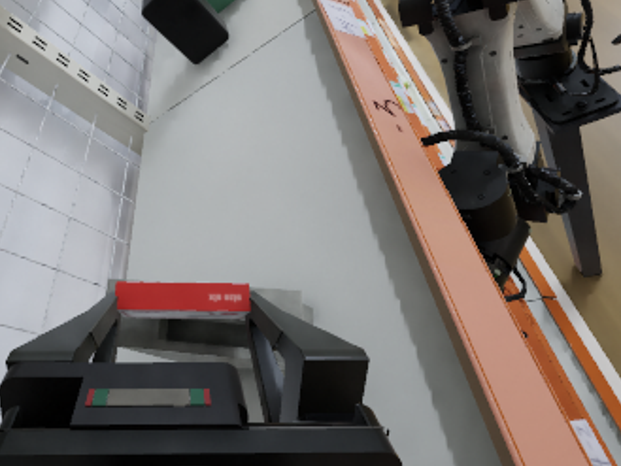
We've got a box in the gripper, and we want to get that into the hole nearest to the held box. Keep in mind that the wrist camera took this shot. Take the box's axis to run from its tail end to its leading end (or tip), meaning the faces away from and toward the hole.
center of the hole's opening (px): (215, 331)
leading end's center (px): (182, 306)
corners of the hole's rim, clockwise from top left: (160, 313), (276, 323), (277, 351), (157, 339)
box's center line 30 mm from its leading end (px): (182, 298)
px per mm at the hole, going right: 1.8
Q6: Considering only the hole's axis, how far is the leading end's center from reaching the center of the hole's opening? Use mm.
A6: Can't tell exactly from nearly end-on: about 0 to 13 mm. A side view would settle it.
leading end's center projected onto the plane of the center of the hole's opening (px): (184, 307)
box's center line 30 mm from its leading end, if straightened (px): (171, 297)
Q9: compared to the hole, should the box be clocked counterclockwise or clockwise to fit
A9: clockwise
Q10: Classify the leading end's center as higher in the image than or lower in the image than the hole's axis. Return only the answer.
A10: higher
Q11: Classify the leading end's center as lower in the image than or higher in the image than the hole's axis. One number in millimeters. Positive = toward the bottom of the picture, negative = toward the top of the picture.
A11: -13
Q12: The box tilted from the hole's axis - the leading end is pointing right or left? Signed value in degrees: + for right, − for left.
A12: -11
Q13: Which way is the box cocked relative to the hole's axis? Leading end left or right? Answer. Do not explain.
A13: left
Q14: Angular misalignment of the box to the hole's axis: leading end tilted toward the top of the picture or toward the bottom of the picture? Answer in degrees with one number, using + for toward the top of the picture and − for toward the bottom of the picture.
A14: +1
